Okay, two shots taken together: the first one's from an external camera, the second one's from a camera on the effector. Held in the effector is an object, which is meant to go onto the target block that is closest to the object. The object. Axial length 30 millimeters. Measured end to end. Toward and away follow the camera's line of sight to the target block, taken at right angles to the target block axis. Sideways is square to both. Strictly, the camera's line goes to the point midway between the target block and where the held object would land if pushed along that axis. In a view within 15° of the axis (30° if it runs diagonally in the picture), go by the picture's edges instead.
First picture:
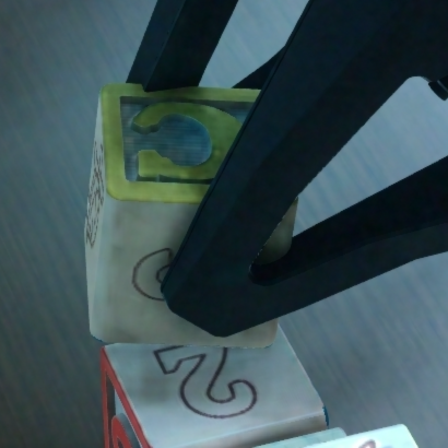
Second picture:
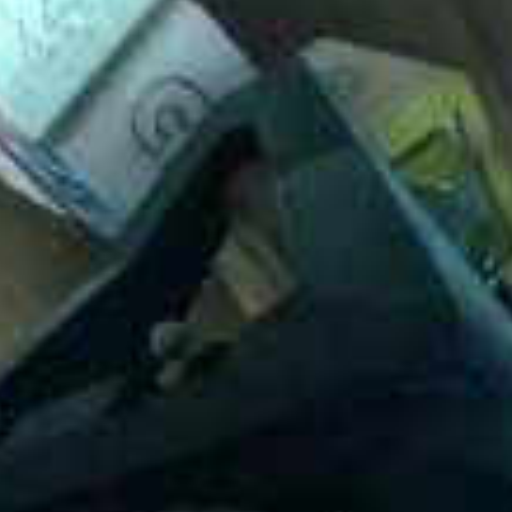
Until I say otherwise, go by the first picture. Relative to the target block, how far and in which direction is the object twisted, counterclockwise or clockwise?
It's twisted 14° clockwise.
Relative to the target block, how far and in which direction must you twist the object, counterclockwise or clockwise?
Twist it 14° counterclockwise.
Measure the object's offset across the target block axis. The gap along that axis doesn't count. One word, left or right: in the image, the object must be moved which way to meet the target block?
right
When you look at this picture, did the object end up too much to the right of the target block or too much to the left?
left
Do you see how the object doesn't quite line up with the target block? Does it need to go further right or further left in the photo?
It needs to go further right.
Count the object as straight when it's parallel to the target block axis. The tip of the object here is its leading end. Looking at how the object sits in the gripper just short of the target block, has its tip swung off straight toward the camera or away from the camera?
Its tip has swung 2° away from the camera.
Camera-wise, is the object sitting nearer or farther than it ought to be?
farther
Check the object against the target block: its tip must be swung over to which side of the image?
Right
